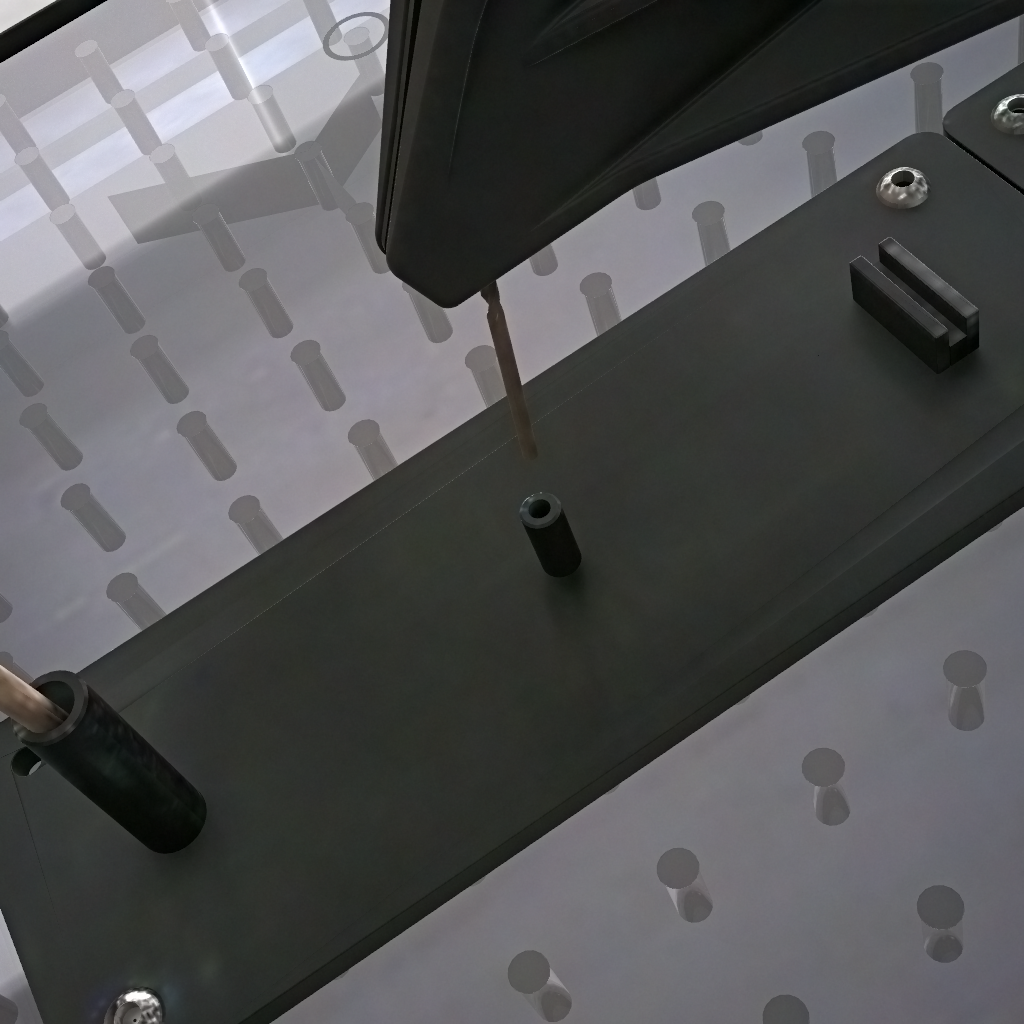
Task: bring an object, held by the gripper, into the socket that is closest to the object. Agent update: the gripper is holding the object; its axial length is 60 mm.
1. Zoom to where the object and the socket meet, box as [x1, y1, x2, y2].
[370, 340, 640, 610]
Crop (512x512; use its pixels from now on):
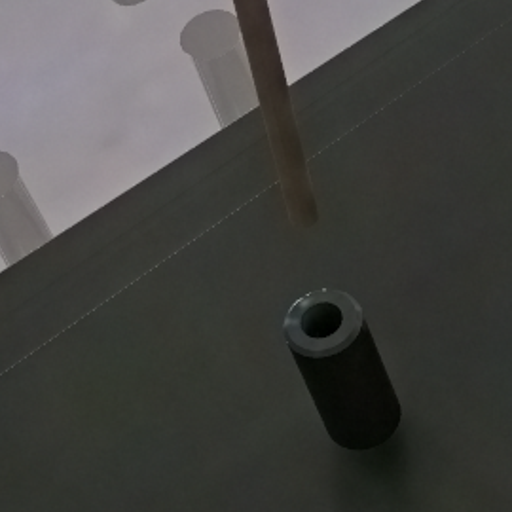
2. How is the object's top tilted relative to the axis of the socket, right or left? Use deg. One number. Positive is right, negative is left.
5
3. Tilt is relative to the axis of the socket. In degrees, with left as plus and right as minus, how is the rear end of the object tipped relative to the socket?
-5°
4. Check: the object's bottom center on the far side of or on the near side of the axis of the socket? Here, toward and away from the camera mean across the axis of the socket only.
far side
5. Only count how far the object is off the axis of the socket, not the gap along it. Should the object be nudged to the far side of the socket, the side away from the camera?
No
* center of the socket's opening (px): [321, 320]
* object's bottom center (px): [304, 217]
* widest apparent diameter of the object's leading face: 30 px
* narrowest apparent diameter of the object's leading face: 24 px
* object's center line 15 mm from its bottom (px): [273, 94]
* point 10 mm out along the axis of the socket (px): [290, 247]
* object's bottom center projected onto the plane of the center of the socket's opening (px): [337, 296]
